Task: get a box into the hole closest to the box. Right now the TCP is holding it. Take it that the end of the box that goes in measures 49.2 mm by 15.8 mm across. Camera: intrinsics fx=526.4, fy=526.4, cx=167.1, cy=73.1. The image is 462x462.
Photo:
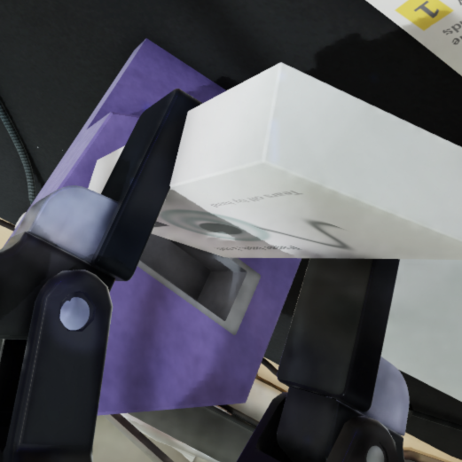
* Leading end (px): (162,209)
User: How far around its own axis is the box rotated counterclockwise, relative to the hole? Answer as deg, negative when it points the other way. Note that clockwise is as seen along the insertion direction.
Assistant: +17
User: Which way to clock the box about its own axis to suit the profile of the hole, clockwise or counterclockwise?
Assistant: Clockwise
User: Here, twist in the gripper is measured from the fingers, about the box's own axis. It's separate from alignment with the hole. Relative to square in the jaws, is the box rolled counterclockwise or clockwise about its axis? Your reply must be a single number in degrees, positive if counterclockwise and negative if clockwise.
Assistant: +11
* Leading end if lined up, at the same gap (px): (188,252)
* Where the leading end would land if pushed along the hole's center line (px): (152,211)
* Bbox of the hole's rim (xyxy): [99, 183, 247, 321]
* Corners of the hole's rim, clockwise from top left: (128,183), (247,271), (225,321), (99,231)
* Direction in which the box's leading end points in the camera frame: [-0.41, 0.30, 0.86]
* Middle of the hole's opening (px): (177,252)
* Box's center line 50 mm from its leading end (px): (251,193)
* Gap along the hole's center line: 8 mm
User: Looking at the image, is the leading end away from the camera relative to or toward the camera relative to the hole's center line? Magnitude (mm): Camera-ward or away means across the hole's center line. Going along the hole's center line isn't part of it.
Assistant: Toward, 7 mm
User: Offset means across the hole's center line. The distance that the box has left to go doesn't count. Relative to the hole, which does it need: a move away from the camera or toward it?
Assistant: away
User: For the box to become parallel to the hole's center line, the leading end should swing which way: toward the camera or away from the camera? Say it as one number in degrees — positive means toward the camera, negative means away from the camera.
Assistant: +1
